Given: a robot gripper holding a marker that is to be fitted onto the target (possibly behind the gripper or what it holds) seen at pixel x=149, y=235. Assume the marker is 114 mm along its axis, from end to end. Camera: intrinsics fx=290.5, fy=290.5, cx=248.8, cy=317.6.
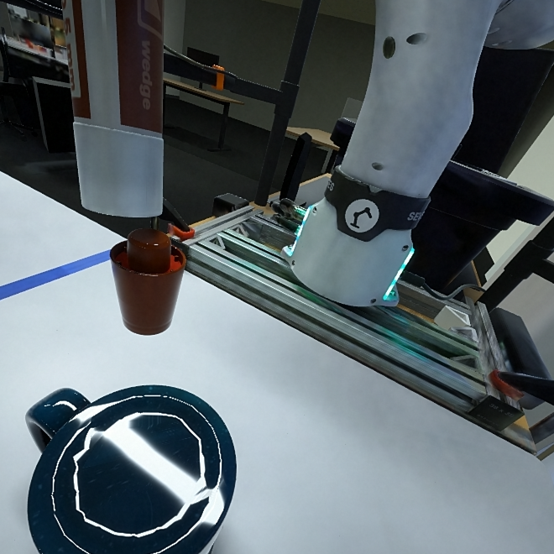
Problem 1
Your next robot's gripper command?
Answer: Swing the marker's back end 11 degrees toward the camera, pivoting on its leading end. Shift the marker 6.0 mm right and 5.1 mm toward the camera. Then slide it straight on.
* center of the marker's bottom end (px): (124, 209)
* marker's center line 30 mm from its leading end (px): (117, 51)
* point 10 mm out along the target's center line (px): (150, 195)
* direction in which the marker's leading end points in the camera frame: [-0.16, 0.87, 0.47]
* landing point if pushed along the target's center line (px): (124, 224)
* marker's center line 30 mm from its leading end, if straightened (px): (118, 48)
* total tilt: 11 degrees
